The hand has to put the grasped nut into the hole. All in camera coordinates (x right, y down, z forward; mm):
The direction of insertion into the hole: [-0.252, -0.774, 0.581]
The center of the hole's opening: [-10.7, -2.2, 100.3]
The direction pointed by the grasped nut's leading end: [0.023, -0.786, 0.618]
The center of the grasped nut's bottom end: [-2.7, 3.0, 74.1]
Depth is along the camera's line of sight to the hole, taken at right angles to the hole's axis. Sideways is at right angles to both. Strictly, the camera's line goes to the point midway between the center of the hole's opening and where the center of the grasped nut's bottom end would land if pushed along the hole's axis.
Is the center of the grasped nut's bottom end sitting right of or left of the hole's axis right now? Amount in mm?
Right, 4 mm
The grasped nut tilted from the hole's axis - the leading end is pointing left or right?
Right
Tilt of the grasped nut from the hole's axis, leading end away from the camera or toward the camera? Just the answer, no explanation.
Away
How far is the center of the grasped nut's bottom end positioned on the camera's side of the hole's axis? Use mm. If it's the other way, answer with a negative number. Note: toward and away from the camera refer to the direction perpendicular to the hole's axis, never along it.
17
